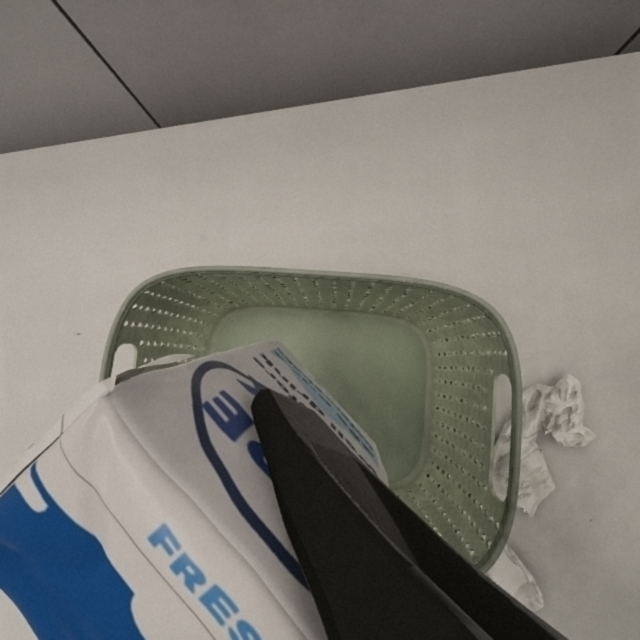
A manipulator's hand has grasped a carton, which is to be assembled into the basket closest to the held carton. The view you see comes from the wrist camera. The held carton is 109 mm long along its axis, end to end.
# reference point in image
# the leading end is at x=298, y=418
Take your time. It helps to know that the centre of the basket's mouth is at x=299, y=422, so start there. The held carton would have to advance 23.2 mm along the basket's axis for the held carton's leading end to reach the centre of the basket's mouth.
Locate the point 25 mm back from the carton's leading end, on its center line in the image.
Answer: x=287, y=437
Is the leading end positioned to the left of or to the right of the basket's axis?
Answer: right
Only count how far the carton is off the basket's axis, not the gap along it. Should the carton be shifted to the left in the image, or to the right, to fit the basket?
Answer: It should be shifted to the left.
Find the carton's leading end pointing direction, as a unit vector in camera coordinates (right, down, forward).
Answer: [0.10, -0.01, 0.99]
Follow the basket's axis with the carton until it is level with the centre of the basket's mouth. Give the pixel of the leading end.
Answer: x=304, y=408
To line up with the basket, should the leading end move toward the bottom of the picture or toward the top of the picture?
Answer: down
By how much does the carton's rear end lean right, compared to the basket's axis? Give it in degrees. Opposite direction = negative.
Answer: -1
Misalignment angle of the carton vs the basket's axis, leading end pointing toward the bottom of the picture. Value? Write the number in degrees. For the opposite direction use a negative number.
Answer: -4
